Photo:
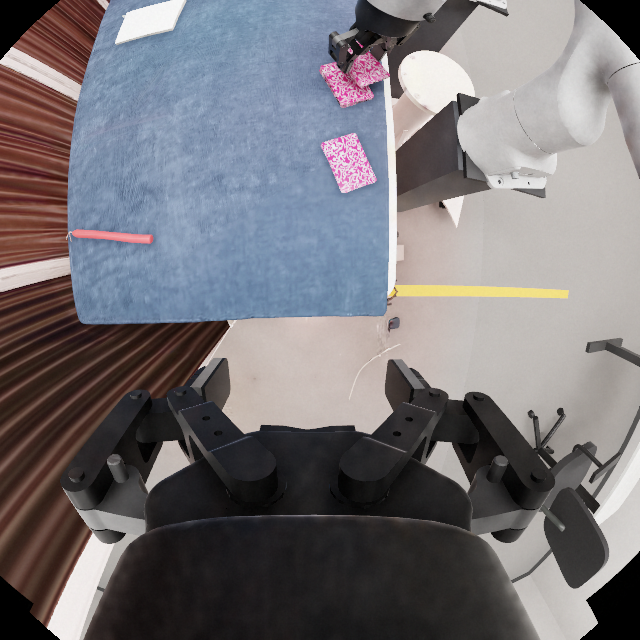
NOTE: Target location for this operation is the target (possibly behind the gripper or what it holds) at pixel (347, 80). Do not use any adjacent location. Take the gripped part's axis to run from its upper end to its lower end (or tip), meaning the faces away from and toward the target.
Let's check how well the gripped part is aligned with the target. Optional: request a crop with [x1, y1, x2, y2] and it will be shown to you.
[270, 10, 400, 140]
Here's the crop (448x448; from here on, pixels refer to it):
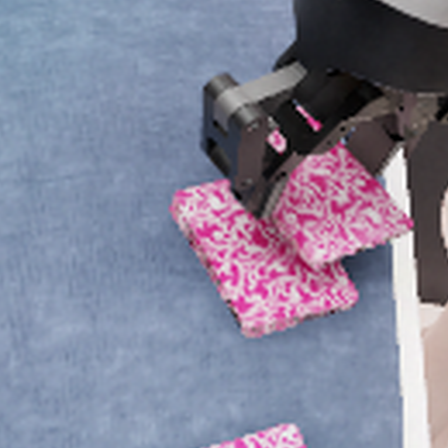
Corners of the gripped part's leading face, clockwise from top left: (199, 144), (302, 109), (413, 232), (312, 270)
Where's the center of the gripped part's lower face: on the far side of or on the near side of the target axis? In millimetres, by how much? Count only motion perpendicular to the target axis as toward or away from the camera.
Far side, 25.6 mm
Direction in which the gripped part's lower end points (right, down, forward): [-0.10, -0.23, 0.97]
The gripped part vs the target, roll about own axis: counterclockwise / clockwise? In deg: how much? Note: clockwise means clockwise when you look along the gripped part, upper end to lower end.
Counterclockwise, 11 degrees
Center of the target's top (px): (265, 242)
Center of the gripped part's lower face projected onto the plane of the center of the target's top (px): (298, 210)
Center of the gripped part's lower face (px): (307, 185)
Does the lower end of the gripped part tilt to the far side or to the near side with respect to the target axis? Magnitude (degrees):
Near side, 2 degrees
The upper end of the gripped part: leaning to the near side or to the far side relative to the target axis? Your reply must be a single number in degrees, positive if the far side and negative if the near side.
+2
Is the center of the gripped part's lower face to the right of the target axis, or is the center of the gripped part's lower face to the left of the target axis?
Right
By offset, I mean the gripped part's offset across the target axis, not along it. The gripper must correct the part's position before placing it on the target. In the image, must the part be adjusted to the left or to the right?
To the left
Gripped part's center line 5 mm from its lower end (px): (309, 179)
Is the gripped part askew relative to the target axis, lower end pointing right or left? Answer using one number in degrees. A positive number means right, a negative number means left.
-2
